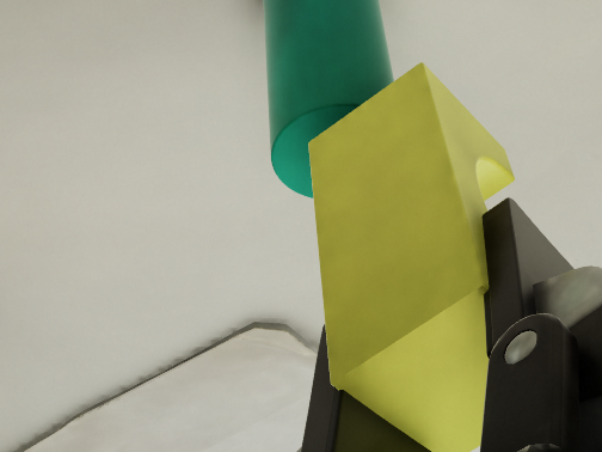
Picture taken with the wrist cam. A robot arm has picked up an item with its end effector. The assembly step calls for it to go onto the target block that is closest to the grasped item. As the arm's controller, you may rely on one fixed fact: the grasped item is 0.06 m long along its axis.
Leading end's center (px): (408, 146)
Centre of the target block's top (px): (339, 155)
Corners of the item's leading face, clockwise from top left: (306, 143), (422, 60), (505, 149), (395, 224)
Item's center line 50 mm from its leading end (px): (449, 332)
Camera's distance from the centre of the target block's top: 22.9 cm
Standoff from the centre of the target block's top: 8.0 mm
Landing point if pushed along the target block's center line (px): (403, 119)
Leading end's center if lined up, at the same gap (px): (342, 182)
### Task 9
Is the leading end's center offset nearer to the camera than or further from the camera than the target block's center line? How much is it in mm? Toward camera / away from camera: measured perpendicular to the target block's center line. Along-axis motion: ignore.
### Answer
Nearer, 7.4 mm
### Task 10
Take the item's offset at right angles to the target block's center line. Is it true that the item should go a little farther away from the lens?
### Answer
Yes
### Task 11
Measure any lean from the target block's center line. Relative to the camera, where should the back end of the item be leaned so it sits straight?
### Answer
Away from the camera
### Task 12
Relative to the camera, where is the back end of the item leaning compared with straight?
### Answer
Toward the camera
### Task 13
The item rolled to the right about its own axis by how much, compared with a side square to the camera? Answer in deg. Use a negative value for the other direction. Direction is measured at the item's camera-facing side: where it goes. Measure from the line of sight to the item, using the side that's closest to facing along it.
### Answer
-27
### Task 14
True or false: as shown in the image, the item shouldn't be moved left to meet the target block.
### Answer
False
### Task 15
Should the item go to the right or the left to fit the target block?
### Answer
It should go to the left.
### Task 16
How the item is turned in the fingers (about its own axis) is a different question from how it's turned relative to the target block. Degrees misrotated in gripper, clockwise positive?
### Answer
+2°
